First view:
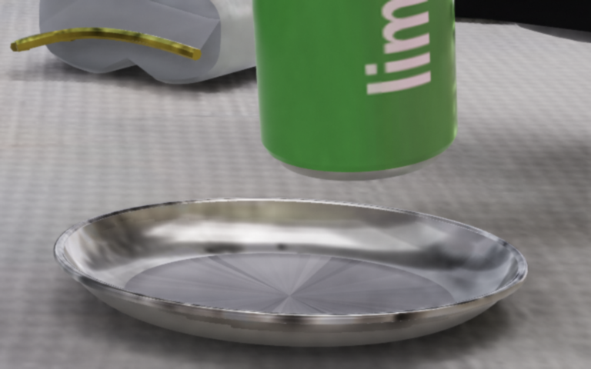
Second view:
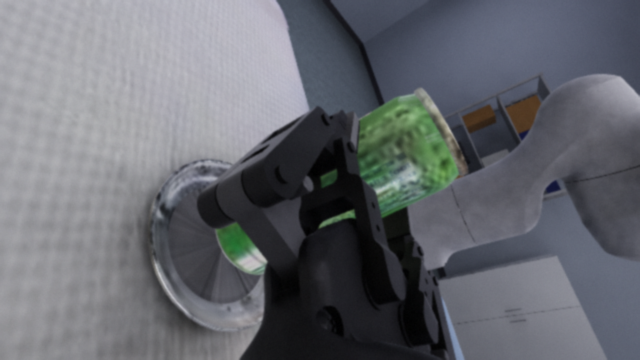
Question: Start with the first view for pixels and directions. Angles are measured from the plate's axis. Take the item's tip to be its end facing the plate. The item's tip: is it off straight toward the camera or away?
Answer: Away, by 9°.

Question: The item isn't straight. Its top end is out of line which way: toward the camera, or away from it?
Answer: toward

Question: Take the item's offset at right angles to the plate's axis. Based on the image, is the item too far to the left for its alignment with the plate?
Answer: No

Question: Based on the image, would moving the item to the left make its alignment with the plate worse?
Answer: No

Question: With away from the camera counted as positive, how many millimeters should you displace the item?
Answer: -11.1 mm

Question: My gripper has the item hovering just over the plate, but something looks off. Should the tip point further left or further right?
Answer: Further left.

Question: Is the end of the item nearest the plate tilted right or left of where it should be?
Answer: right

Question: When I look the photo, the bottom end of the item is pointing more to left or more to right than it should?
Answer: right
